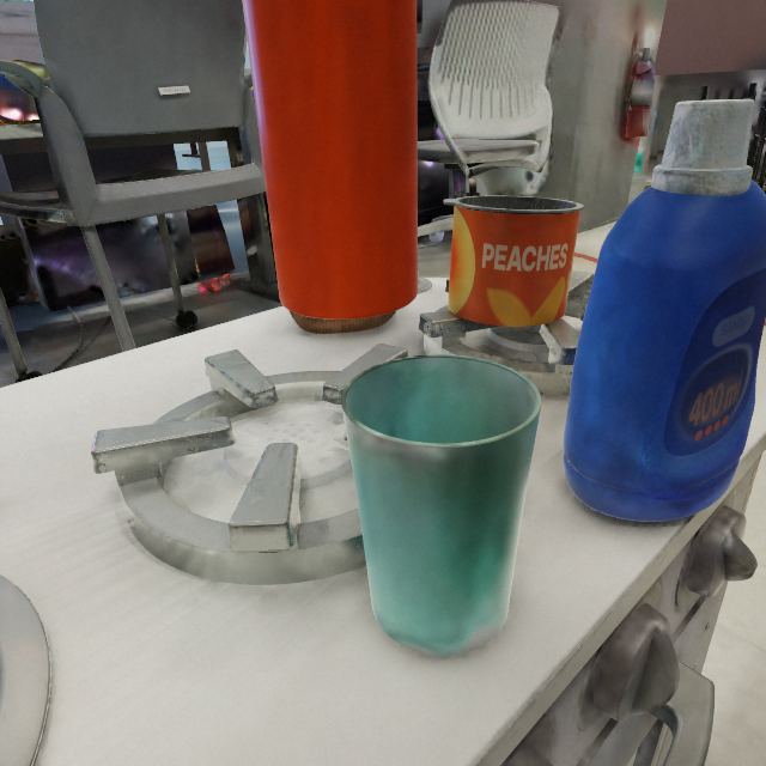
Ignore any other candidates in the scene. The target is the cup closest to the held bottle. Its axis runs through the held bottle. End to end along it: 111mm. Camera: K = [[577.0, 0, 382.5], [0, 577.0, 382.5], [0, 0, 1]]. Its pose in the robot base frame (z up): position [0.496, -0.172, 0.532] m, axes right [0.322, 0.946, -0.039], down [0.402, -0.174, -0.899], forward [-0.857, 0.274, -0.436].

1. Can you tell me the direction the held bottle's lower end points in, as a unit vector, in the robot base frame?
[-0.02, 0.00, -1.00]
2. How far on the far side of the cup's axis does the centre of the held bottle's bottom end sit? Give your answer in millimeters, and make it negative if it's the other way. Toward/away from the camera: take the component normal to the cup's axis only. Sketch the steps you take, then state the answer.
Lower end at [349, 296], cup at [439, 393]
Gap along the axis ≈ 19.6 mm
Pushed straight in, it lands at [354, 368]
Its miss has a component of 27.5 px farther from the camera
Scale that way ≈ 1.73 px/mm
Offset = 27.5 / 1.73 = 15.9 mm
Answer: 15.9
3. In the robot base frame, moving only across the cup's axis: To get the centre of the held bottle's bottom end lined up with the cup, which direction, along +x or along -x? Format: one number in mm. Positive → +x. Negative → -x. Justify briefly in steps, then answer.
Move right ≈ 21.1 mm, along [0.33, 0.95, 0.00]
Move farther from the camera ≈ -15.9 mm, along [-0.95, 0.33, 0.00]
x: 21.1 × 0.33 + -15.9 × -0.95 = 22.1 mm
Answer: 22.1
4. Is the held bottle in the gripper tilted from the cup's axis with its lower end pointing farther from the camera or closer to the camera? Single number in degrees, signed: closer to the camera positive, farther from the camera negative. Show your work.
If it were straight, the held bottle would be seen about 73° from end-on
It's seen about 72° from end-on
Its tail end leans 73 - 72 = 1° closer to the camera, so its lower end points farther from the camera
Answer: -1
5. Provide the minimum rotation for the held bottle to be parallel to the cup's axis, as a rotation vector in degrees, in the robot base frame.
[0, -1, 0]
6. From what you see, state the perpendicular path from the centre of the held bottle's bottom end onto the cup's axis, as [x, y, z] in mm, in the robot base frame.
[21.9, 14.8, 0.0]
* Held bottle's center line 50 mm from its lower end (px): [334, 67]
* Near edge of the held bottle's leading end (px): [345, 321]
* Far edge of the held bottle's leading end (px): [352, 276]
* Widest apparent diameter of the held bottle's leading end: 137 px
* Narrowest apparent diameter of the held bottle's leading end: 44 px
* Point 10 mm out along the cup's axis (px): [439, 354]
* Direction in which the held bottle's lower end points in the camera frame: [0.03, 0.89, 0.45]
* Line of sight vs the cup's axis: 63°
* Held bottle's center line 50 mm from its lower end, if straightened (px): [333, 67]
